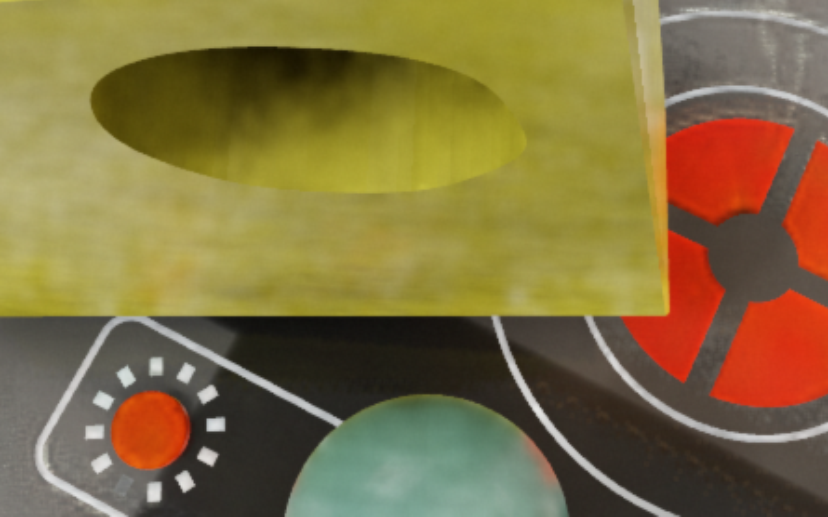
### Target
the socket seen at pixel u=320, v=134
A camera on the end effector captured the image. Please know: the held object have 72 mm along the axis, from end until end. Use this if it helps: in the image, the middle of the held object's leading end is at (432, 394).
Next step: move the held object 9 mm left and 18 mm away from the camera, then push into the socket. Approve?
Not yet. That move goes the wrong way. Shift the held object 9 mm left and 18 mm toward the camera. Then slide it straight in.
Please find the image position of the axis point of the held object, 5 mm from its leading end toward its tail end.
(430, 456)
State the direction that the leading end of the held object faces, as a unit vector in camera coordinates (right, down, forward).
[0.03, -0.97, 0.23]
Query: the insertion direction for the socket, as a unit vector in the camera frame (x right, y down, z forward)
[0.04, -0.97, 0.25]
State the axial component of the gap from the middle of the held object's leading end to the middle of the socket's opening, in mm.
16 mm
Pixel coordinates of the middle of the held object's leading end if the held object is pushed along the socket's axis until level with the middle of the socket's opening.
(439, 208)
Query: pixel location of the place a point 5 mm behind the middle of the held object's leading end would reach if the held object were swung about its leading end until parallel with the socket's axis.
(430, 456)
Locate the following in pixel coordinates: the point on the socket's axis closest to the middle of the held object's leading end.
(303, 367)
